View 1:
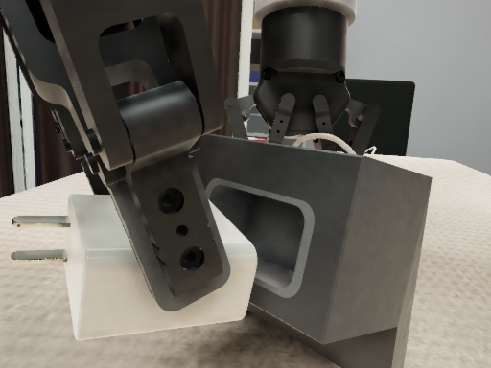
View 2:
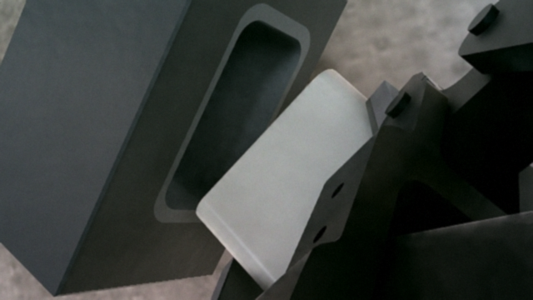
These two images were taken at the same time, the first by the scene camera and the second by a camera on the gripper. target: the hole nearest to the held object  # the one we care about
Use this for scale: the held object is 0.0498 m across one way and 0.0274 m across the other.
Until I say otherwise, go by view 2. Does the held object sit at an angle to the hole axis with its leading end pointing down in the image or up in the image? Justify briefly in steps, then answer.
Leading end at [273, 148]
10 mm back along its center line: [299, 174]
If it were straight, that would be at [303, 166]
The difference has a component of 8.6 px down in the image
At about 3.94 px/mm, that's 8.6 / 3.94 = 2.2 mm
Its back end leans asin(2.2 / 10) = 13° that way, so its leading end points up in the image
Final answer: up
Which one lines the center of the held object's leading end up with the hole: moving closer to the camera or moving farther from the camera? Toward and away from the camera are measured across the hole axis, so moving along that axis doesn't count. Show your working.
View 2: leading end at [273, 148], hole at [236, 122]
View 1: leading end at [221, 252], hole at [246, 231]
Let g be the gap along the axis, d the offset away from view 2's camera, and s the offset downward in view 2
s ≈ 0.6 mm
In view 2 it looks 11.8 mm out along the axis: 0.83 g + 0.55 d = 11.8
In view 1 it looks 8.3 mm across the axis (down is positive): 0.92 d - 0.39 s = 8.3
Solving: g = 8.1 mm, d = 9.3 mm
Final answer: closer
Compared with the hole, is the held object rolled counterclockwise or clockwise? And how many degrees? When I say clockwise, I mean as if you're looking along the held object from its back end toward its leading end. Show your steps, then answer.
Across its leading end, its midline runs from [209, 216] to [339, 77]
Matched to the hole, that would run from [217, 216] to [334, 73]
So it's rolled about 11° clockwise
Final answer: 11° clockwise
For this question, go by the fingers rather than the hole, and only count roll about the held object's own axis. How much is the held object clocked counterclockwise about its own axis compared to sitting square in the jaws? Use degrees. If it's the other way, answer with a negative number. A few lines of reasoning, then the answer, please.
Across its leading end, its midline runs from [209, 216] to [339, 77]
Square in the fingers, that would run from [218, 216] to [334, 73]
So it's rolled about 12° clockwise
Final answer: -12
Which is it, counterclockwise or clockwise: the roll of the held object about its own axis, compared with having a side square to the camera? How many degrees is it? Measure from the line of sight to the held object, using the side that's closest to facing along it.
5° counterclockwise
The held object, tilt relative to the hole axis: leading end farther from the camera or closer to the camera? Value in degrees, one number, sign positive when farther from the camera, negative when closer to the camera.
-9
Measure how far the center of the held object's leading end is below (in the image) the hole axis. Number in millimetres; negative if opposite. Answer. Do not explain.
0.6
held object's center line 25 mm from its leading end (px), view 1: [154, 255]
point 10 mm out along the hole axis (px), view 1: [226, 230]
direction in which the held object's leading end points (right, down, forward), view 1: [0.88, 0.04, 0.48]
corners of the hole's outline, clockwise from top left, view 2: [249, 13], [307, 44], [225, 210], [157, 209]
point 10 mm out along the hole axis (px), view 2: [265, 140]
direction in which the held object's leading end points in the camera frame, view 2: [-0.66, -0.67, 0.34]
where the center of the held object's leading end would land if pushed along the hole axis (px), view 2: [251, 134]
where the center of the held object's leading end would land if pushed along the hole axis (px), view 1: [237, 253]
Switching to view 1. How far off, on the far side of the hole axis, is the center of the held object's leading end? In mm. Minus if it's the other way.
4.5
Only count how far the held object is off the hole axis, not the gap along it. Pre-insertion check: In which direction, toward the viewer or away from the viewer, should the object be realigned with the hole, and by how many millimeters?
Toward the viewer, 4.5 mm
